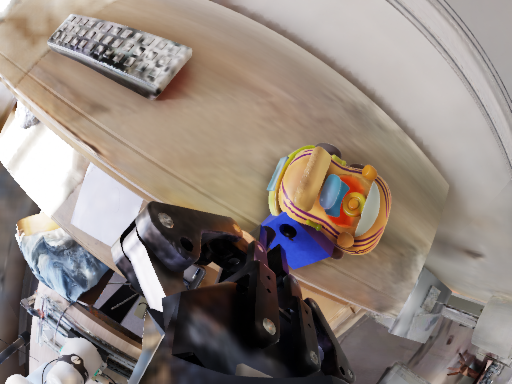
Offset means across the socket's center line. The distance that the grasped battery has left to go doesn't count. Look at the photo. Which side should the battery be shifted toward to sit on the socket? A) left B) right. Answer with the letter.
B
